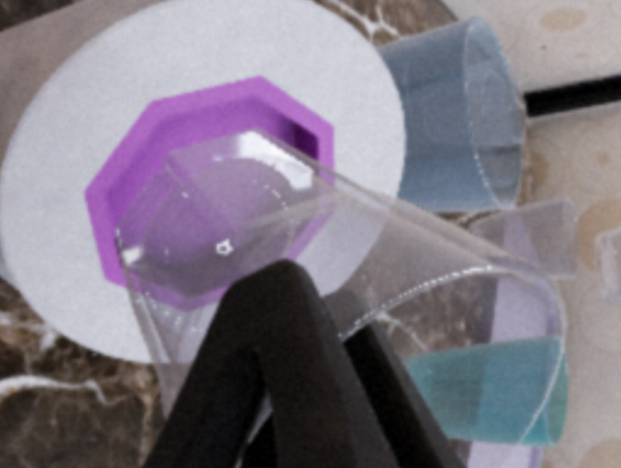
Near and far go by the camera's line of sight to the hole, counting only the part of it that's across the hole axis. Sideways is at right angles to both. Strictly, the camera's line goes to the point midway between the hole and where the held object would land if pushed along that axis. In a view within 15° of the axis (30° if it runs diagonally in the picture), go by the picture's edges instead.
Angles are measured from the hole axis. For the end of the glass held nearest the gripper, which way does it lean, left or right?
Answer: right

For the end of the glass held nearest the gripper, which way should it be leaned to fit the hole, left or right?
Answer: left

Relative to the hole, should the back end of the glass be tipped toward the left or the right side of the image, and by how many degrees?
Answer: Toward the left side, 5 degrees

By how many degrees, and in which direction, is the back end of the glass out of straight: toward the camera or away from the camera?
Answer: 3°, toward the camera

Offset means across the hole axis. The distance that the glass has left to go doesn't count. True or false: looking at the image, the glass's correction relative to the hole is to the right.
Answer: True

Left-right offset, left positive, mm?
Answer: 4 mm

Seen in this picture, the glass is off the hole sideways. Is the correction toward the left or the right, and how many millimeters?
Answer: Toward the right, 4 mm
